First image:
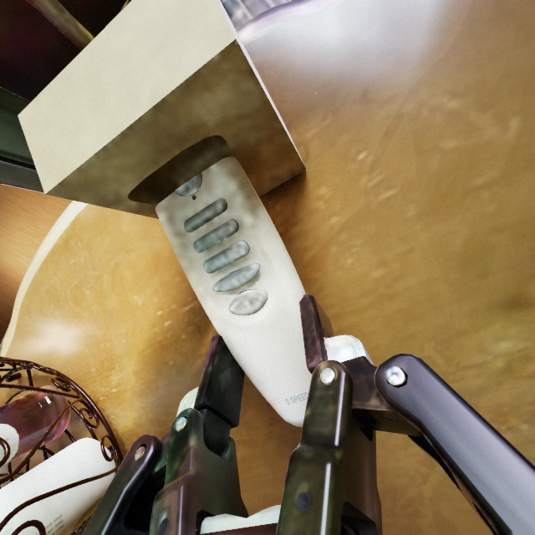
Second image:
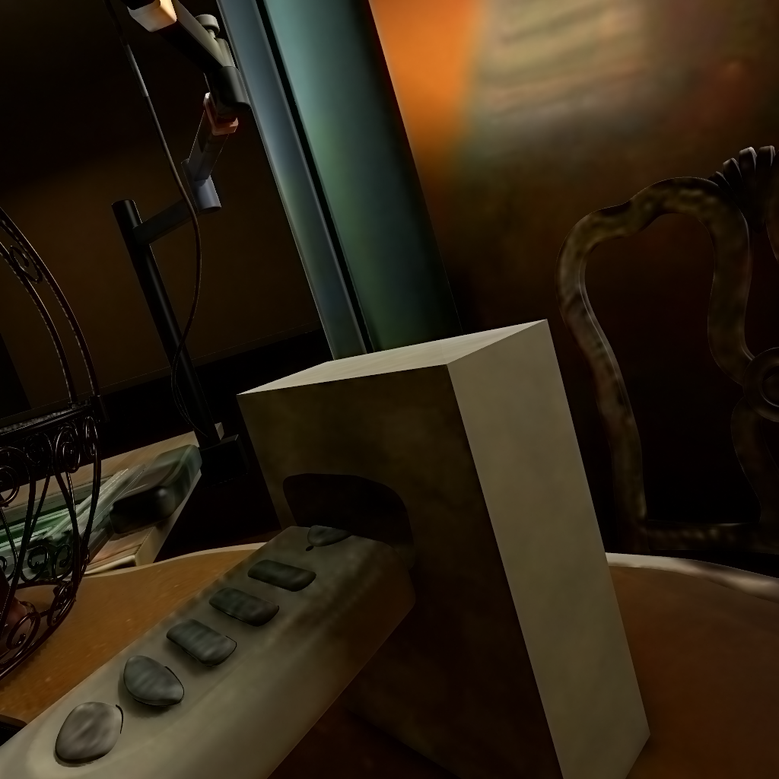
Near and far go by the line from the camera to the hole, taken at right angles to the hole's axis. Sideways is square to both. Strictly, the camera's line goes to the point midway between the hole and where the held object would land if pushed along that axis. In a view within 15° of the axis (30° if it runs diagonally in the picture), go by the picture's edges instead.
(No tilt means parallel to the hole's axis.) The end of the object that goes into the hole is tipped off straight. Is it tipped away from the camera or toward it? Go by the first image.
toward
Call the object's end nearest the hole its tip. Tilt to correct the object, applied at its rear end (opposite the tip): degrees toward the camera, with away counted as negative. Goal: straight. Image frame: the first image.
6.9°
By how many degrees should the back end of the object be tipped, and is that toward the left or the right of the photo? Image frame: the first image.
4.8°, toward the left.
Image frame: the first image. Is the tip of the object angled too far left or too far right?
Too far left
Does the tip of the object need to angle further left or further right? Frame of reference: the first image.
Further right
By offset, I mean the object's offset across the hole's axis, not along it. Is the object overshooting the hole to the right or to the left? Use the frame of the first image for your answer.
right
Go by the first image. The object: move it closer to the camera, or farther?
Closer
